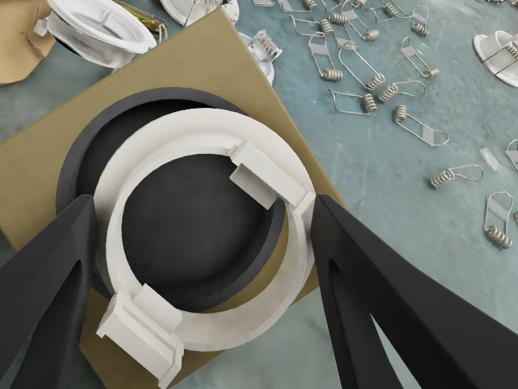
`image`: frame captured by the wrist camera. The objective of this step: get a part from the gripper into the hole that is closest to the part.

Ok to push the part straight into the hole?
Not yet. Tilt the part's tail end 3° right and 4° farther from the camera, pivoting on its leading end. Shift the part 8 mm left and 2 mm closer to the camera. Then push it straight in.
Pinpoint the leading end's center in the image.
[204, 222]
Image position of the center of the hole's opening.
[173, 201]
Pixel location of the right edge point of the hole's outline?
[273, 187]
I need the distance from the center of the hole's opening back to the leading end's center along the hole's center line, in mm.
14 mm
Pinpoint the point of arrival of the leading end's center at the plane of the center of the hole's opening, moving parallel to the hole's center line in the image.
[201, 204]
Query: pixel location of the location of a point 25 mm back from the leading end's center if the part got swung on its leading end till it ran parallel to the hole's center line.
[214, 267]
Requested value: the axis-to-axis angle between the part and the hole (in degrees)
5°
